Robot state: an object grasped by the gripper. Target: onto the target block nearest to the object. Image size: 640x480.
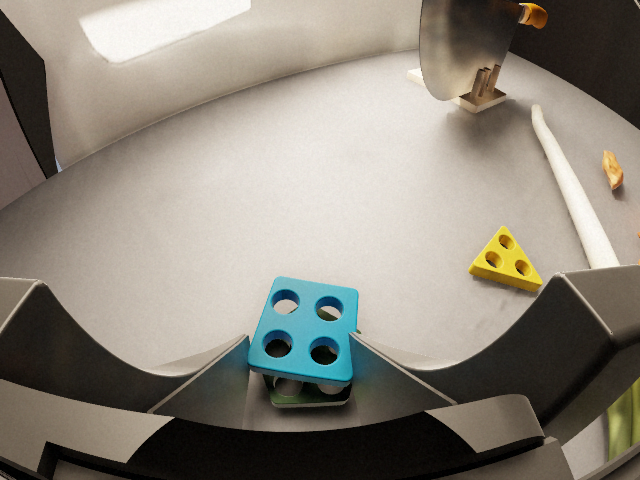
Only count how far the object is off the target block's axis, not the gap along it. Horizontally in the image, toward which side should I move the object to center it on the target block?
The right.
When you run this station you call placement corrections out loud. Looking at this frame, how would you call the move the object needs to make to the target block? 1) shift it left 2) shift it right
2
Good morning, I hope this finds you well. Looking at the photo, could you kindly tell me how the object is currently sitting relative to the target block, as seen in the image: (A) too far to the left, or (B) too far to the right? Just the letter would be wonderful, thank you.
A
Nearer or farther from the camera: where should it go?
nearer
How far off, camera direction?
7.8 mm too far from the camera.
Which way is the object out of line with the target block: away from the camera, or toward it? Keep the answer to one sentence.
It is out of line away from the camera.
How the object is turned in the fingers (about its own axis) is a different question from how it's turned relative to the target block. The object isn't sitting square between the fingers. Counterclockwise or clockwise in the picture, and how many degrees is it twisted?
Clockwise, 12°
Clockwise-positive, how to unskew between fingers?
-12°
